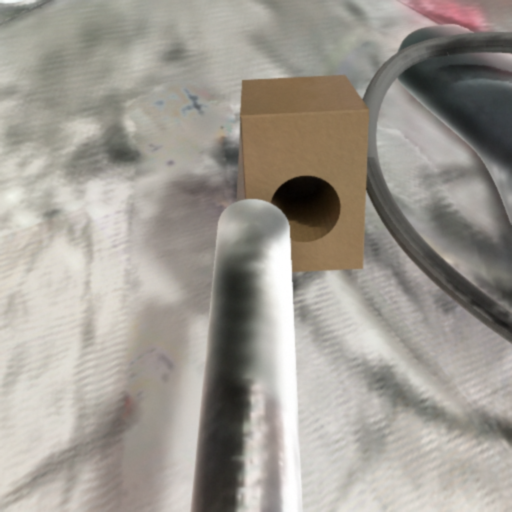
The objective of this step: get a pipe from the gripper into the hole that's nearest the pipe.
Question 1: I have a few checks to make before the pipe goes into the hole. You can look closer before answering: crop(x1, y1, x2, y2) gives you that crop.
crop(120, 120, 430, 430)
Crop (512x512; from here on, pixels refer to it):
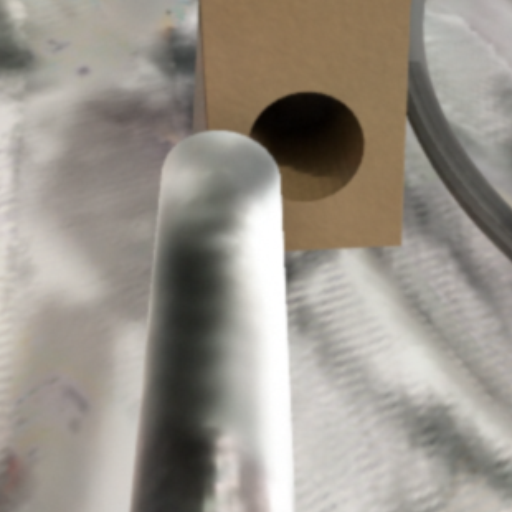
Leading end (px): (220, 176)
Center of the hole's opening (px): (305, 148)
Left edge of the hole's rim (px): (246, 154)
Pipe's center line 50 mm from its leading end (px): (215, 389)
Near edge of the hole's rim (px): (300, 92)
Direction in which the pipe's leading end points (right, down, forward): [0.01, -0.66, 0.76]
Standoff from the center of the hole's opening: 14 mm
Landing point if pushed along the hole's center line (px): (220, 146)
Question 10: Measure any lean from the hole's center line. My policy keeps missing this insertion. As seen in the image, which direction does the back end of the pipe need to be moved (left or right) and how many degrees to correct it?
Right, 3 degrees
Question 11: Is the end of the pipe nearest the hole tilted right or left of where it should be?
right
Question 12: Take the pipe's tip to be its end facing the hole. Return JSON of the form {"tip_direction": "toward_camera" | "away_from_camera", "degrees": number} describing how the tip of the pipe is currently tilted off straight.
{"tip_direction": "toward_camera", "degrees": 13}
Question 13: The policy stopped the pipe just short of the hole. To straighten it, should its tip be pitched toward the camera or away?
Its tip should be pitched away from the camera.
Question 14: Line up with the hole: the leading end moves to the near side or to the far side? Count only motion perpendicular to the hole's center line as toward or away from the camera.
Far side
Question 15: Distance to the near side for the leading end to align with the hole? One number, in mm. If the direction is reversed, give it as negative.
-2
